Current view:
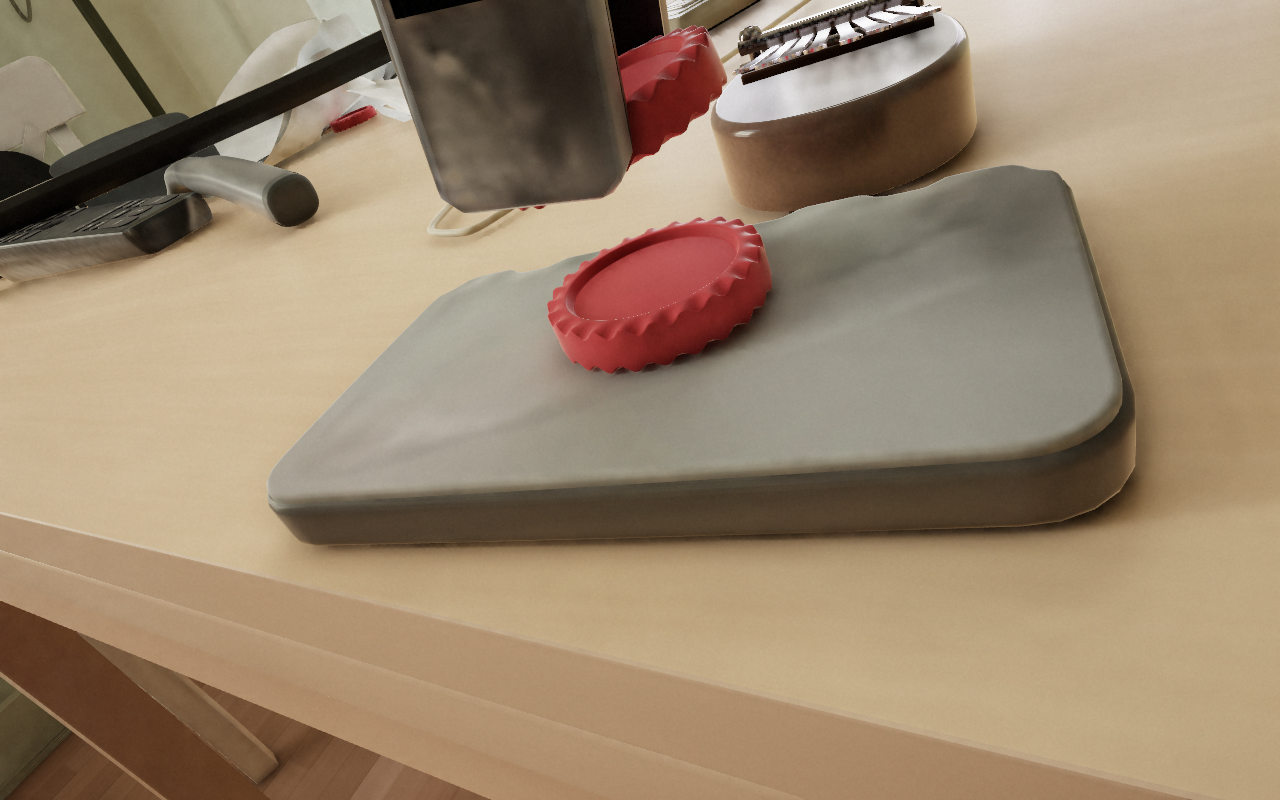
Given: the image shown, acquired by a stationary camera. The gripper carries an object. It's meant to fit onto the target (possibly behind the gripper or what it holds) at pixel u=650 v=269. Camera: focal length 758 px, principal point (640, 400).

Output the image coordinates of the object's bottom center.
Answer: (615, 139)
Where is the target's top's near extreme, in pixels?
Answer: (667, 317)
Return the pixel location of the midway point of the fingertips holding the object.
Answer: (574, 144)
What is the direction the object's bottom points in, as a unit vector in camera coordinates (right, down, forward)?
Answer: [0.47, 0.72, 0.51]
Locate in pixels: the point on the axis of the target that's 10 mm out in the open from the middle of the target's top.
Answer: (625, 203)
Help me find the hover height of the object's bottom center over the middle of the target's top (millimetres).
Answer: 18.2
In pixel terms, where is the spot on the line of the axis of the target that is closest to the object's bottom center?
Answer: (603, 145)
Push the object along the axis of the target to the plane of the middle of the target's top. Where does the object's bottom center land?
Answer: (660, 263)
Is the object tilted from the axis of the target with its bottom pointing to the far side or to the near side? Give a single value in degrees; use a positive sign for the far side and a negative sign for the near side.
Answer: 0
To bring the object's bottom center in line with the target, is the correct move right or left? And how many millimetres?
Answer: 1.6 mm left
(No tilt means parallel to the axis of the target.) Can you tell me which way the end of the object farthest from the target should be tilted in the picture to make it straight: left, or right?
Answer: Right
